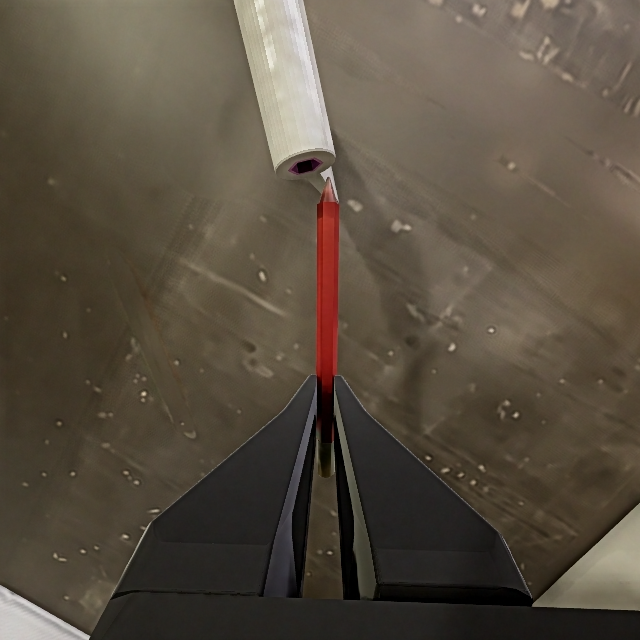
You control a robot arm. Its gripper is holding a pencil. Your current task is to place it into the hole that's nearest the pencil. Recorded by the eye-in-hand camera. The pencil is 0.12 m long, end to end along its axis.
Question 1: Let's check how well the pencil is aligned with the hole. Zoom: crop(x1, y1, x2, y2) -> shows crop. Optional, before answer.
crop(240, 100, 400, 260)
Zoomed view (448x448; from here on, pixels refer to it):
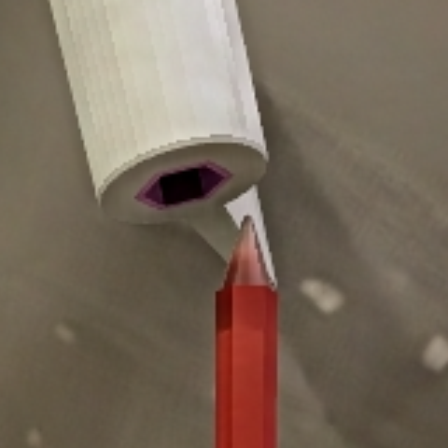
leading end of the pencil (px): (247, 213)
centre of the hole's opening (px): (183, 186)
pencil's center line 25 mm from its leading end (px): (246, 407)
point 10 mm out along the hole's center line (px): (202, 270)
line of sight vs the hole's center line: 69°
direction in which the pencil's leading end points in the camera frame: [0.01, -0.99, -0.13]
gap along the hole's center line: 2.6 mm
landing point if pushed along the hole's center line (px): (243, 192)
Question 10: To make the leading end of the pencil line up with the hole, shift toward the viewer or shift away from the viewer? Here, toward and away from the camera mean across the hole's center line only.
toward
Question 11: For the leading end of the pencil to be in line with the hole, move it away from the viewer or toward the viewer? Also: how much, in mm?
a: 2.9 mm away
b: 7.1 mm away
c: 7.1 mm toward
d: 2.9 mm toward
c
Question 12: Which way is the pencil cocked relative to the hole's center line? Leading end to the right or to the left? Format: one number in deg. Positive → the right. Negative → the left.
13
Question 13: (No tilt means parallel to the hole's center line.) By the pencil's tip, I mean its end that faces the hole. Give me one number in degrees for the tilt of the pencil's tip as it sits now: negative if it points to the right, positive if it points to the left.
-13°
